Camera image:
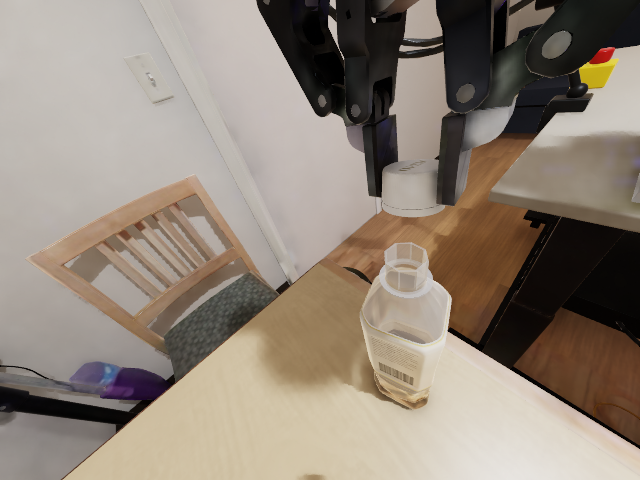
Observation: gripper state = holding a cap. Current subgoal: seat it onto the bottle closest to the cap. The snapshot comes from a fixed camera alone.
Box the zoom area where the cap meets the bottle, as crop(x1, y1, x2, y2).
crop(310, 120, 500, 310)
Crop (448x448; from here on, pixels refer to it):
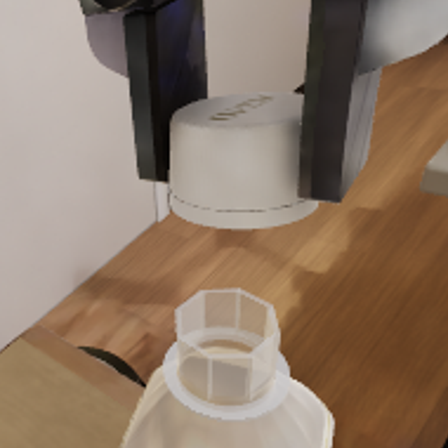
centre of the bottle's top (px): [225, 321]
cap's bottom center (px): [240, 200]
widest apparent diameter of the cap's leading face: 148 px
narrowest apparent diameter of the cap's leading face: 54 px
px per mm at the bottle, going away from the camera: 2.8
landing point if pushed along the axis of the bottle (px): [236, 294]

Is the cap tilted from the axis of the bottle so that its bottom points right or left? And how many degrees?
0 degrees

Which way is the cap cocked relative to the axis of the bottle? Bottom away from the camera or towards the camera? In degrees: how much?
11 degrees towards

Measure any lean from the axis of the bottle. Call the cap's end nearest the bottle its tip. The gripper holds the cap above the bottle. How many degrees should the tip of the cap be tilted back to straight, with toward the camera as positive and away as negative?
-11°

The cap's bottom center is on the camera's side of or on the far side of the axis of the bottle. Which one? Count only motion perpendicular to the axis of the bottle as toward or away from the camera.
far side

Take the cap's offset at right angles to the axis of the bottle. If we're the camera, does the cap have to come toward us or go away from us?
toward us
